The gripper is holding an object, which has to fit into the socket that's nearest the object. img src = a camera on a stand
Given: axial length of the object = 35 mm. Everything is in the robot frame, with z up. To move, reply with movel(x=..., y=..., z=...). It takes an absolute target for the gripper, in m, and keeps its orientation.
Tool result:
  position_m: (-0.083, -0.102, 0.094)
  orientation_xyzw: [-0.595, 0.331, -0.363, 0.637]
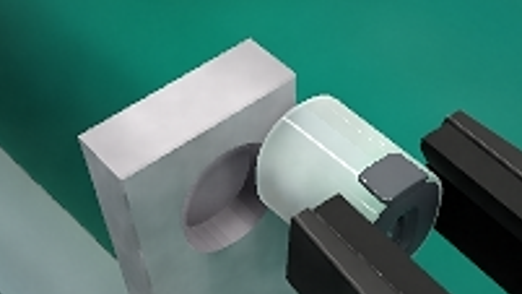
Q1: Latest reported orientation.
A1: [-0.595, 0.331, -0.363, 0.637]
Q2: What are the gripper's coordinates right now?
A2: (-0.083, -0.102, 0.094)
